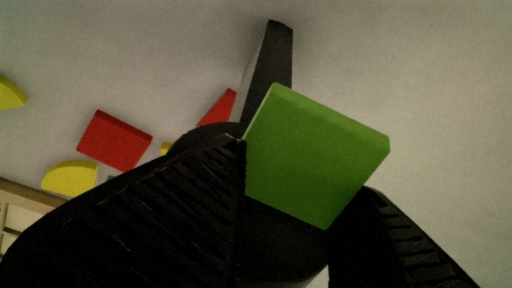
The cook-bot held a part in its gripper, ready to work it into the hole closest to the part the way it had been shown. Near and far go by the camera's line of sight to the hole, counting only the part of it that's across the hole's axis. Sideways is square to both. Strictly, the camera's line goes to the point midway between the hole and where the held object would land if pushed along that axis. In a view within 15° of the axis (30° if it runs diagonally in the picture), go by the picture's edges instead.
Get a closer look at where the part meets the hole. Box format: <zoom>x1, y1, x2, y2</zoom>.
<zoom>150, 28, 410, 288</zoom>
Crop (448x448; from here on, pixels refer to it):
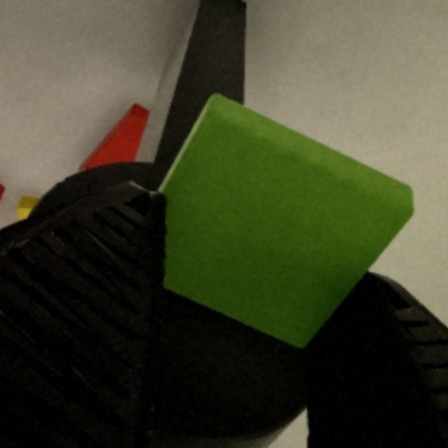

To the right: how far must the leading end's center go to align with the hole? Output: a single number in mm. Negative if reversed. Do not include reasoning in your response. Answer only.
-4

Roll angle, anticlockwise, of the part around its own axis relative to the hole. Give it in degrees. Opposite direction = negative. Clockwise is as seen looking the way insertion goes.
-5

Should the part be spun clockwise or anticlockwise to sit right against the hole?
anticlockwise

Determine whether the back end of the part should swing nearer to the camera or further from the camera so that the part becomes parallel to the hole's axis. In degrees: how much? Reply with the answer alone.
nearer, 6 degrees

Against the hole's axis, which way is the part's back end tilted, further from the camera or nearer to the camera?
further

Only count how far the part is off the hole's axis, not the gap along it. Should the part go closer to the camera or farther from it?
Farther

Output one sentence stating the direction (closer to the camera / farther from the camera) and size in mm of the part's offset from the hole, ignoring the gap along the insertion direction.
The part is 5 mm closer to the camera.

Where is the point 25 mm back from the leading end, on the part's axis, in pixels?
[314, 152]

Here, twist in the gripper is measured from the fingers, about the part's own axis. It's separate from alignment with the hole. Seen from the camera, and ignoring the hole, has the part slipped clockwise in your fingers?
Yes

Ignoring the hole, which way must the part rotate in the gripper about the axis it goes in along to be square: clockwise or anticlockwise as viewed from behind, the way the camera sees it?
anticlockwise

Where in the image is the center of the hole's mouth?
[183, 285]

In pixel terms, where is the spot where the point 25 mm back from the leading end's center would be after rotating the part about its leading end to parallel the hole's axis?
[310, 165]

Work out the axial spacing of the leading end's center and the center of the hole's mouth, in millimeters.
7 mm

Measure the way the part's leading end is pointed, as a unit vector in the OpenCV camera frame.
[-0.41, 0.69, 0.60]

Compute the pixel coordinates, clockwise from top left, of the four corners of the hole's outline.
[93, 235], [273, 300], [272, 334], [85, 268]

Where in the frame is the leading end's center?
[214, 298]

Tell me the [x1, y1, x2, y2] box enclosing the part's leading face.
[118, 246, 304, 351]

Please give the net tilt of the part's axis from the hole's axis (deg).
6 degrees
